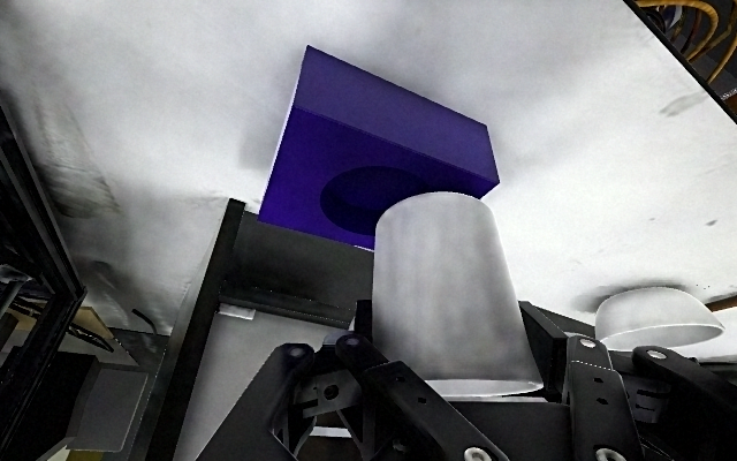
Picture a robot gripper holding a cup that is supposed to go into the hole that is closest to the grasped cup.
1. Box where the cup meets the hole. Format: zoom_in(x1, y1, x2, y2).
zoom_in(170, 41, 590, 461)
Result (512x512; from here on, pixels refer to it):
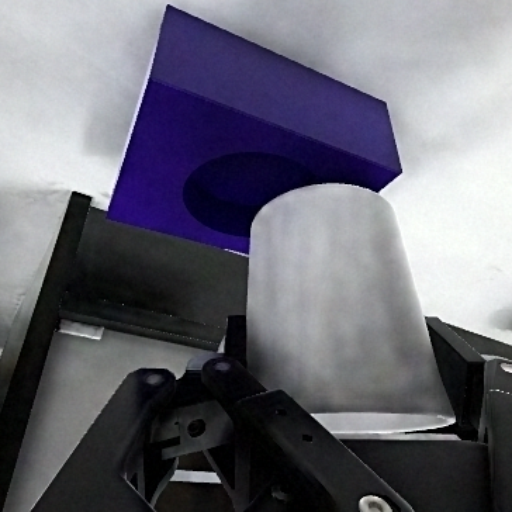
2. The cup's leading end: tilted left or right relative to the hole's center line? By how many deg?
1° left
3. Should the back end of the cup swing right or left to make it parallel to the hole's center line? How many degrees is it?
1° left
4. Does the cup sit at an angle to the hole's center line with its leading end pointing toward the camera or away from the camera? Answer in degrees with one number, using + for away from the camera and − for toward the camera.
-1
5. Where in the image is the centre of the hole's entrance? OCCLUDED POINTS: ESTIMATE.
(252, 200)
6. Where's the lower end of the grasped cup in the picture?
(321, 222)
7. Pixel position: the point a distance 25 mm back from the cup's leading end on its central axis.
(326, 273)
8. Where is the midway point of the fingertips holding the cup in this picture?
(327, 331)
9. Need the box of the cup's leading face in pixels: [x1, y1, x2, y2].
[254, 180, 391, 253]
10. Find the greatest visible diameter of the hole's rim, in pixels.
141
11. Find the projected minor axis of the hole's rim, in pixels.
85
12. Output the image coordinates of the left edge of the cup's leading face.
(254, 225)
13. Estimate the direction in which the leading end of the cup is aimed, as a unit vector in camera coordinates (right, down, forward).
[0.01, -0.86, 0.52]
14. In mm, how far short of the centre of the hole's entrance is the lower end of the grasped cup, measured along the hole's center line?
13 mm
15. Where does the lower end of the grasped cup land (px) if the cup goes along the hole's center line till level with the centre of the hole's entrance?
(319, 199)
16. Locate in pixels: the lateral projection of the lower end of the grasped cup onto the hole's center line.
(251, 223)
